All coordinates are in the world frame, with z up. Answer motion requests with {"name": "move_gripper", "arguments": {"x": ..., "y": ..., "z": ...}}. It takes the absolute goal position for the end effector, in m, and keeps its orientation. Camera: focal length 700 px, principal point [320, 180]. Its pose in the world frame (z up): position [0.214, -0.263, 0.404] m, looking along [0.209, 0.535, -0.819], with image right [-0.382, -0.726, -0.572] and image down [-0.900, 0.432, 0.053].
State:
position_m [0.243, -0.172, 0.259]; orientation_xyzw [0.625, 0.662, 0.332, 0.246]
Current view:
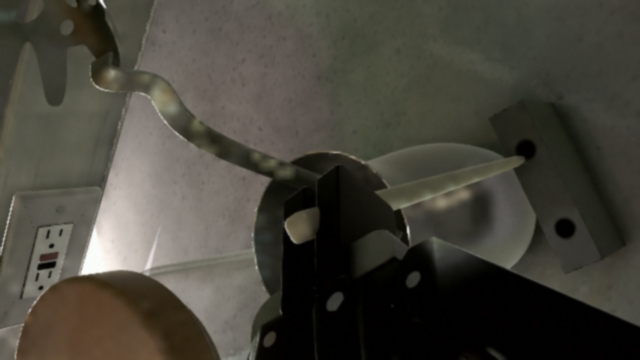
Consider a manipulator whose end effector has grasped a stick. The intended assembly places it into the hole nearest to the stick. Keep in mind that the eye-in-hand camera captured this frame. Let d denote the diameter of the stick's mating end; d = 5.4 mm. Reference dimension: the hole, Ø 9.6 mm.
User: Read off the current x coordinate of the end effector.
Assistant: 0.243

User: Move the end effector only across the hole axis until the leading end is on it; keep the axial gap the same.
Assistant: {"name": "move_gripper", "arguments": {"x": 0.247, "y": -0.175, "z": 0.259}}

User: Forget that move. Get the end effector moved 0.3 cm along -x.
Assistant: {"name": "move_gripper", "arguments": {"x": 0.240, "y": -0.172, "z": 0.259}}
